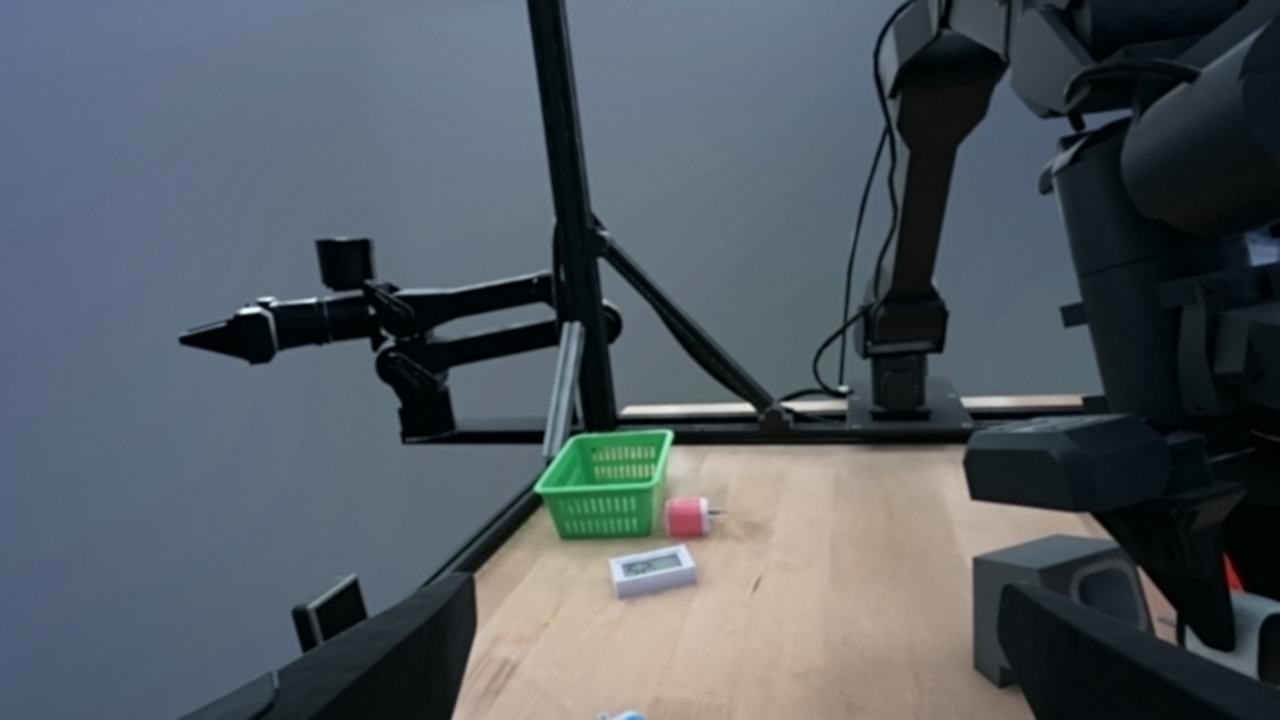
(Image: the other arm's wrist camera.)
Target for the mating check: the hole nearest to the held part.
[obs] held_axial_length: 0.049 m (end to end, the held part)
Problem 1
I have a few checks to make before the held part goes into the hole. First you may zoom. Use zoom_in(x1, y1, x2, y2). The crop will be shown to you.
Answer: zoom_in(970, 410, 1280, 720)
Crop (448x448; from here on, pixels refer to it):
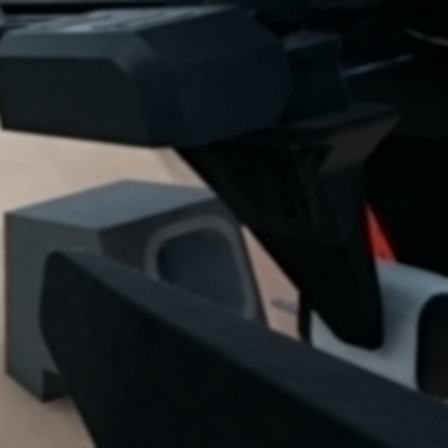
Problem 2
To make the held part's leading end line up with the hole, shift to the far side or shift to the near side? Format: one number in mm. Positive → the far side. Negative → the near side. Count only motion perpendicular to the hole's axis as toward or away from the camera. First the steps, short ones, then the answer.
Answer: Leading end at (276, 280), hole at (200, 281)
Gap along the axis ≈ 28.4 mm
Pushed straight in, it lands at (196, 264)
Its miss has a component of 5.5 px to the near side
Scale that way ≈ 2.54 px/mm
Offset = 5.5 / 2.54 = 2.2 mm
Final answer: 2.2
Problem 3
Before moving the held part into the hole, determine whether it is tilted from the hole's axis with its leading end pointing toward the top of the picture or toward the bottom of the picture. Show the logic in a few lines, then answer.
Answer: Leading end at (276, 280)
30 mm back along its center line: (382, 319)
If it were straight, that would be at (377, 301)
The difference has a component of 16.7 px toward the bottom of the picture
At about 3.68 px/mm, that's 16.7 / 3.68 = 4.5 mm
Its back end leans asin(4.5 / 30) = 9° that way, so its leading end points toward the top of the picture
Final answer: Up
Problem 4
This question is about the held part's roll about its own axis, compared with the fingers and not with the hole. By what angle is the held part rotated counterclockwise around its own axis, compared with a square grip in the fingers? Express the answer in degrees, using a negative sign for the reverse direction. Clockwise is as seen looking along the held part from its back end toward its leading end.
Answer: -13
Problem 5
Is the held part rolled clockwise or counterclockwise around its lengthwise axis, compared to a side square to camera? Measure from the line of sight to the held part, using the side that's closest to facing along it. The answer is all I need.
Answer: Counterclockwise
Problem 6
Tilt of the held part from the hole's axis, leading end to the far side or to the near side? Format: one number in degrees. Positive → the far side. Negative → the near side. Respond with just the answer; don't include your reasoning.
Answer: -4
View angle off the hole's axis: 46 degrees
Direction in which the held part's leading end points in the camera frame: [-0.23, 0.00, 0.97]
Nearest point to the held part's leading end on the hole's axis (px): (281, 299)
